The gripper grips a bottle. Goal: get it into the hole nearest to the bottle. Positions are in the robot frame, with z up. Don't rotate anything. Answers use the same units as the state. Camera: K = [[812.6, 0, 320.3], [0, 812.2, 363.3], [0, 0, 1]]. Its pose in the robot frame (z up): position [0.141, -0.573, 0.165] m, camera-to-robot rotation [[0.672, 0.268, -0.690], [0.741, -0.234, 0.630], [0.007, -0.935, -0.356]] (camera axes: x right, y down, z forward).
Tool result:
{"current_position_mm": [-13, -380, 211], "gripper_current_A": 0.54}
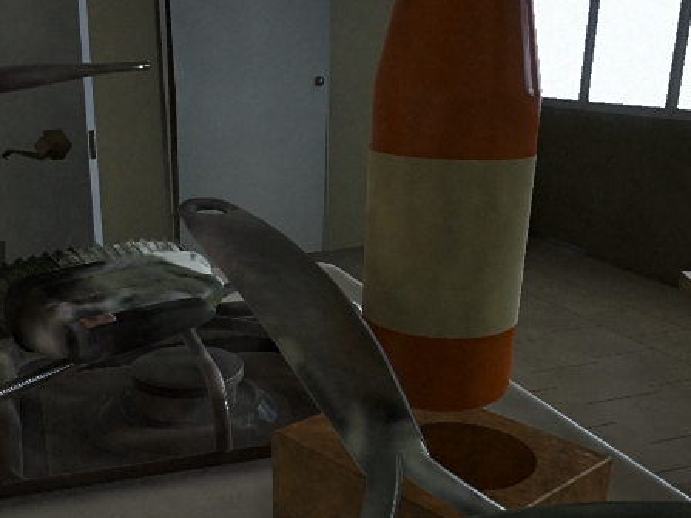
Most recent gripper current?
0.54 A
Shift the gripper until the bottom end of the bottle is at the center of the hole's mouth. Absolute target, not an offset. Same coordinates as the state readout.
[-5, -374, 187]
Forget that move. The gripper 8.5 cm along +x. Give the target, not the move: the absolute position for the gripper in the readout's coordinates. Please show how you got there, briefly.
Now at [-13, -380, 211]
Move by [85, 0, 0]
x: -13 + 85 = 72
y: -380 + 0 = -380
z: 211 + 0 = 211
So: [72, -380, 211]
